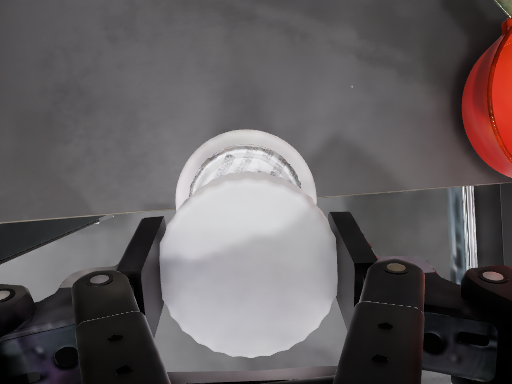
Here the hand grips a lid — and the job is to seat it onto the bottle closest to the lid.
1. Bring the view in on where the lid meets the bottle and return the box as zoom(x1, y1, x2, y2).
zoom(90, 84, 390, 384)
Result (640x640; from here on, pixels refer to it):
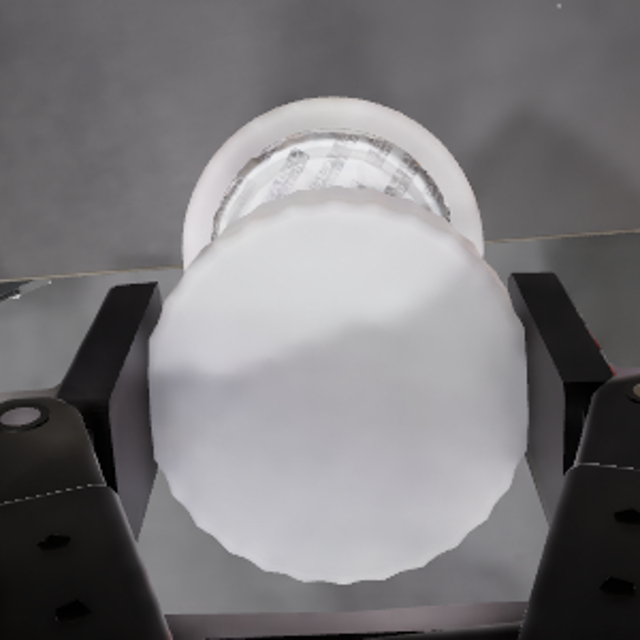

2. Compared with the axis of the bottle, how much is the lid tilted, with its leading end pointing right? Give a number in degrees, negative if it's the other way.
1

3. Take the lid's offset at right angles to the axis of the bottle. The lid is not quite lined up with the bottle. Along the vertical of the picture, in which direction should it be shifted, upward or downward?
Upward

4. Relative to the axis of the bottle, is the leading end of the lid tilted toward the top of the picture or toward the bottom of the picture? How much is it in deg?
up, 3 deg

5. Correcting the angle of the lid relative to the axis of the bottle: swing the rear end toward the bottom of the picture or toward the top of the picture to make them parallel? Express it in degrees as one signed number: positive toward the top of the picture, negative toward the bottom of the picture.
3
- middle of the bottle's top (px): (333, 256)
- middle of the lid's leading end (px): (340, 364)
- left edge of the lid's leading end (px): (160, 364)
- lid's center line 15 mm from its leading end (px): (339, 389)
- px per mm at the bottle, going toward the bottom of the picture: 6.1
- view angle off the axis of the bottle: 4 deg
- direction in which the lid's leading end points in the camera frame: [0.00, -0.10, 1.00]

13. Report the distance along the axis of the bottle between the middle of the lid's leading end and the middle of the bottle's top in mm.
Can't tell exactly when looking along the axis: roughly 11 to 31 mm. A side view would help.
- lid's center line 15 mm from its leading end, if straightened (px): (341, 383)
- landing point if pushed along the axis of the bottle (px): (339, 340)
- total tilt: 3 deg
